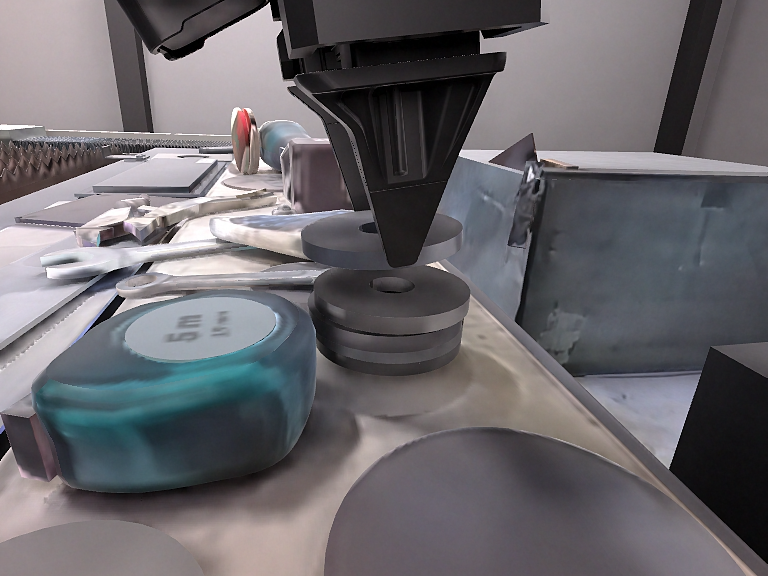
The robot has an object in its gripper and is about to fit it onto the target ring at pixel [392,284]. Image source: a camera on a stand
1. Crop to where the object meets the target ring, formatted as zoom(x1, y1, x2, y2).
zoom(220, 150, 590, 520)
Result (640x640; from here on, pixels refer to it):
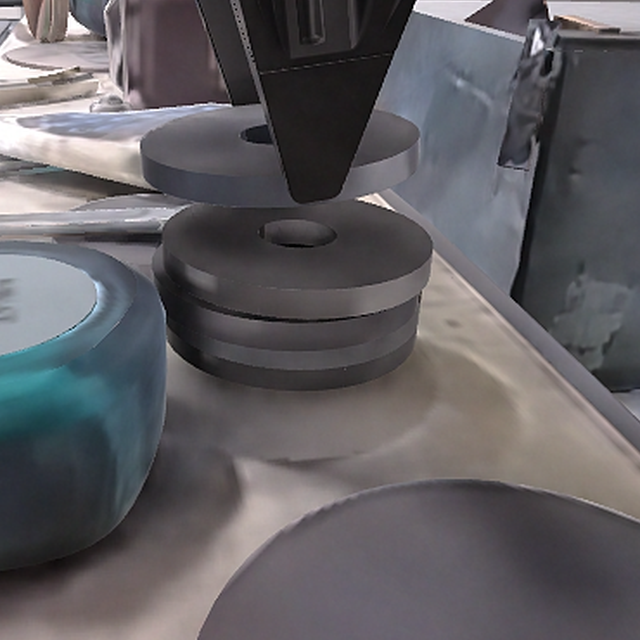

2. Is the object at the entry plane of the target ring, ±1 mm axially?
No
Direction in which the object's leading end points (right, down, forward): [0.04, 0.92, 0.38]

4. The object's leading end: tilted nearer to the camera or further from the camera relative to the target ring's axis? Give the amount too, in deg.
1° further

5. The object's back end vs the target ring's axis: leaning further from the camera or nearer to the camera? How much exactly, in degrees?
1° nearer
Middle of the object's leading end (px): (280, 160)

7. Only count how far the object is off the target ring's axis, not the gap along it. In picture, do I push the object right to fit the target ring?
Yes

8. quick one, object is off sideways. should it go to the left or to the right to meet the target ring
to the right
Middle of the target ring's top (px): (297, 233)
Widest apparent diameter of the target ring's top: 272 px
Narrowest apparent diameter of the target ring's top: 98 px

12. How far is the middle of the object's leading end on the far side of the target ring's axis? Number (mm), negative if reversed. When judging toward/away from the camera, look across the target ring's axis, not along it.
3.4

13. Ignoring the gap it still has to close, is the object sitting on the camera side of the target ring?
No
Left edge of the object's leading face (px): (144, 164)

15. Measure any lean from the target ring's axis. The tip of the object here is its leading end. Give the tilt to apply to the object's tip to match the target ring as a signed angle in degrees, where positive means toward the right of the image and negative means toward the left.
-5°

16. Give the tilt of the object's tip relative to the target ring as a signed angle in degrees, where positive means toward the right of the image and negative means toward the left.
+5°
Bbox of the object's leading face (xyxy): [143, 126, 418, 207]
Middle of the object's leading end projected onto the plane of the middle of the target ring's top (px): (277, 227)
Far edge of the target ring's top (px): (298, 191)
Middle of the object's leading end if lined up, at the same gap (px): (301, 165)
